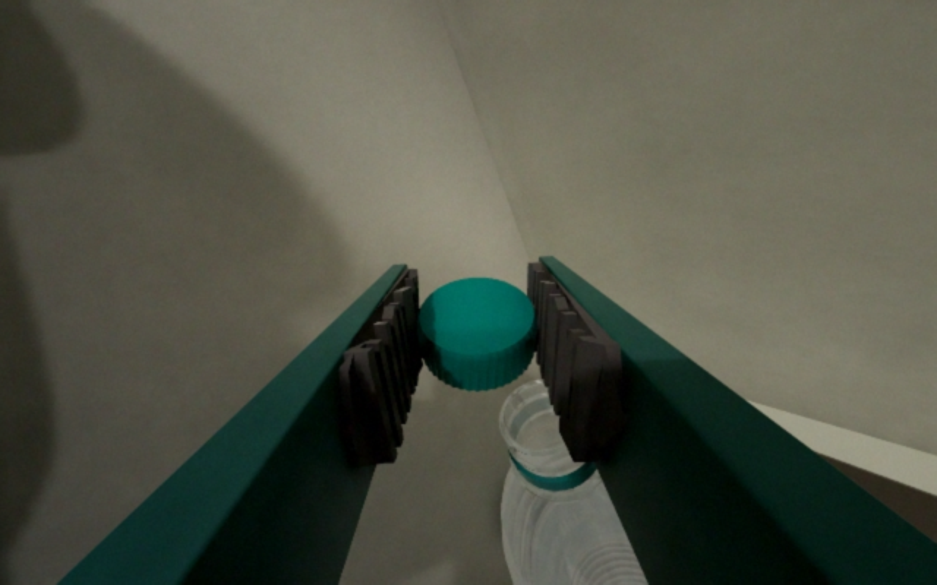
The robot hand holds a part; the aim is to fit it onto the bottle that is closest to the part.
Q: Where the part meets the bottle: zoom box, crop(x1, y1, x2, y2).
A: crop(420, 230, 700, 510)
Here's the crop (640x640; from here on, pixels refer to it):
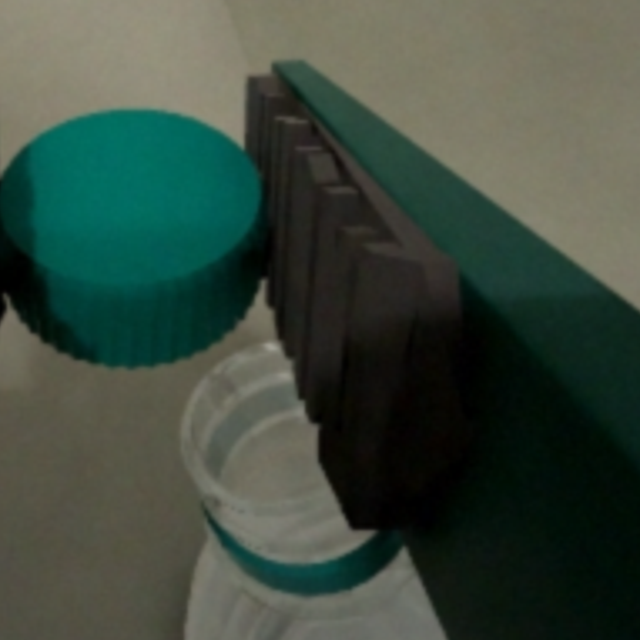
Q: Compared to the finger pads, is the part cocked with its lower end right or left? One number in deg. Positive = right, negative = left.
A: 0
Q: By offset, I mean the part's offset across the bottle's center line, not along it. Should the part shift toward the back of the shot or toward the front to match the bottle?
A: Toward the front
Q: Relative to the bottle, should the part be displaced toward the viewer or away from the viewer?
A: Toward the viewer
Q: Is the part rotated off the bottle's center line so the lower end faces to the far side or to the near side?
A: far side
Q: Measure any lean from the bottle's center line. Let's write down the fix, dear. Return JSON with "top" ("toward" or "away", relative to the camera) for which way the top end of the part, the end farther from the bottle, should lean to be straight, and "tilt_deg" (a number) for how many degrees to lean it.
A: {"top": "away", "tilt_deg": 18}
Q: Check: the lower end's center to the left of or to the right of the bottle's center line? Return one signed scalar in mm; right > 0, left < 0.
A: -7.8
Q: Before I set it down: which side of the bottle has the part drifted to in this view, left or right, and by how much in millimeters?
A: Left, 7.8 millimeters
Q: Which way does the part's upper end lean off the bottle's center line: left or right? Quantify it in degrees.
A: right, 17 degrees
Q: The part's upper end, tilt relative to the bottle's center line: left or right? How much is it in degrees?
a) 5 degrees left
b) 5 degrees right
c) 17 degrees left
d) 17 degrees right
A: d
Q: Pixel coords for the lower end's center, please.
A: x=131, y=254
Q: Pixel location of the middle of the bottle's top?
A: x=273, y=412
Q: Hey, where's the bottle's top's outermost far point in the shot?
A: x=237, y=347
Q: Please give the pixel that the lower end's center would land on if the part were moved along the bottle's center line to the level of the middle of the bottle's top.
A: x=214, y=418
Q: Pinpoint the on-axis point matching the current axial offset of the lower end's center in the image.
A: x=195, y=240
